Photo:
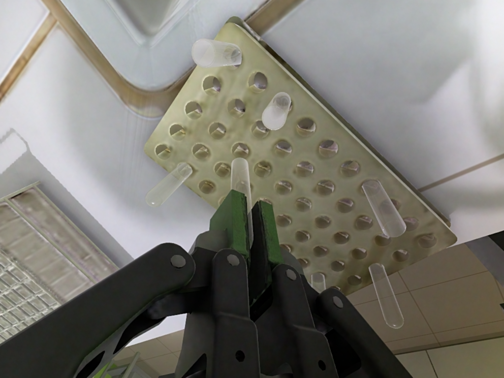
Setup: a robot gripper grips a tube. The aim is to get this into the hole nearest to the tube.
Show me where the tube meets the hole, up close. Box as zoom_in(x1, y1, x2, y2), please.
zoom_in(170, 110, 270, 210)
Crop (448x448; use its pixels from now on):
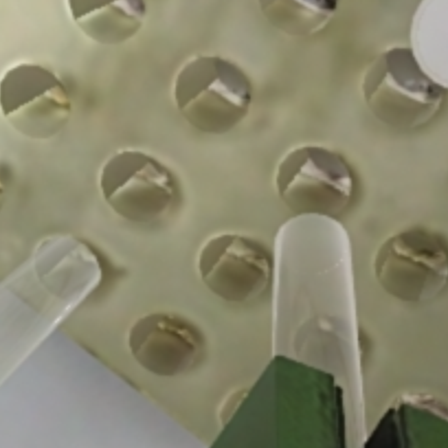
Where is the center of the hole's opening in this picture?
x=313, y=183
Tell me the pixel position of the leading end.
x=311, y=244
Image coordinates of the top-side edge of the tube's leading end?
x=311, y=211
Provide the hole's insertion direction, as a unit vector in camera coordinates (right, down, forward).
[0.18, -0.46, 0.87]
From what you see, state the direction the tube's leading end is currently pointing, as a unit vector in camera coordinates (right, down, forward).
[-0.06, -0.60, 0.80]
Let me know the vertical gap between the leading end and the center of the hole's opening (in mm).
15.8
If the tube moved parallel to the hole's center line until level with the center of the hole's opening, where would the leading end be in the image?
x=333, y=208
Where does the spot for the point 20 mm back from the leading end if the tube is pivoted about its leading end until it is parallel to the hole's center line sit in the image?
x=279, y=299
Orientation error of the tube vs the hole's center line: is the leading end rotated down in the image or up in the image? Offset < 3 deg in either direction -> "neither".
Up
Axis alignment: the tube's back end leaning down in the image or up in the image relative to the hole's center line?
Down
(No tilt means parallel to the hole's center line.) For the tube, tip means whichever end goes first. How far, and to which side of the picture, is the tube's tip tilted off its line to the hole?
13° to the left
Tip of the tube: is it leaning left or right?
Left.
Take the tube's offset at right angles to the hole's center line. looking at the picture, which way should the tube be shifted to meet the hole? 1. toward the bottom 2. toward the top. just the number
2
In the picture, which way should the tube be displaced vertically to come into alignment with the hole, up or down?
Up
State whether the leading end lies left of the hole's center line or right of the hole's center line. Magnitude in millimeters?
3.2 mm right
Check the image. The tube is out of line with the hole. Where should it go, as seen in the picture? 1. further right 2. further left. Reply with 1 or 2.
2
